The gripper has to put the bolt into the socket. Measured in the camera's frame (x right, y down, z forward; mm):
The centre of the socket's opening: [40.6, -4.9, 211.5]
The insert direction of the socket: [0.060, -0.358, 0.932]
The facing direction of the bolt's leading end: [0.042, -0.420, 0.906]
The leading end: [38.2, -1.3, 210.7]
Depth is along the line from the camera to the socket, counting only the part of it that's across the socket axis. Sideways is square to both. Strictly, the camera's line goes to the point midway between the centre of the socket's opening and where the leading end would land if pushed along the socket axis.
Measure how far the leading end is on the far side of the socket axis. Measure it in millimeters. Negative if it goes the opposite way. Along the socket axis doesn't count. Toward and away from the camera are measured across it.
2.1
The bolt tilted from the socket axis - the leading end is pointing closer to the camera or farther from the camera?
closer
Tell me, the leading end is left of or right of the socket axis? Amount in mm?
3.3 mm left
